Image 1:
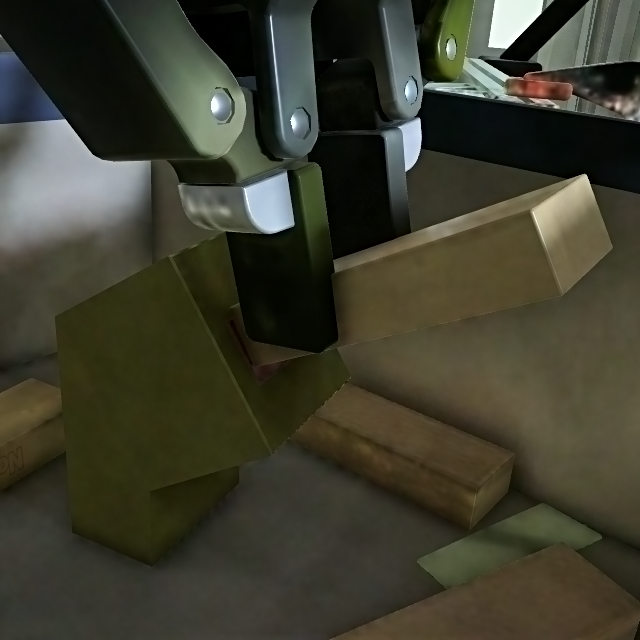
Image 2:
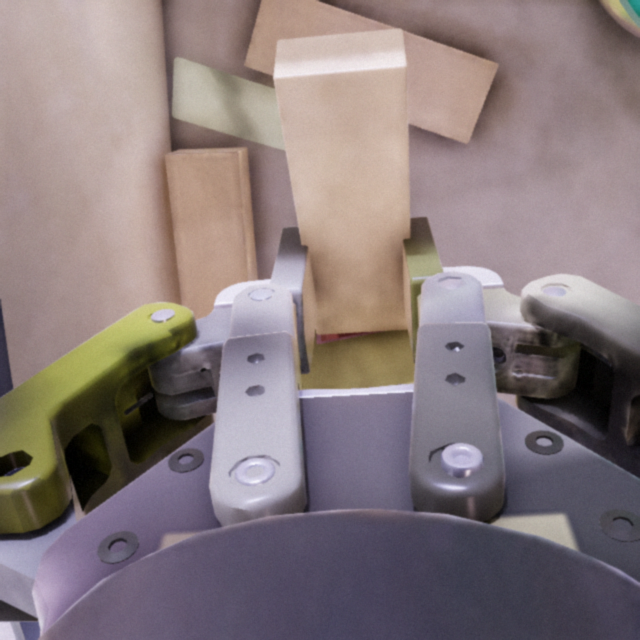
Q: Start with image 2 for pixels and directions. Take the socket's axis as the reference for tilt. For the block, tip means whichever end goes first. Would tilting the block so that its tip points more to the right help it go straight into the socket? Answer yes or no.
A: yes
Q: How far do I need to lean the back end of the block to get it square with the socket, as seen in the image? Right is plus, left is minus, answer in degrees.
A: -11.7°
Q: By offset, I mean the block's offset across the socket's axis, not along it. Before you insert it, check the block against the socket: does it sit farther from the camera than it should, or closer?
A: Closer
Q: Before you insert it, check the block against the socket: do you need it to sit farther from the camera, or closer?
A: Farther
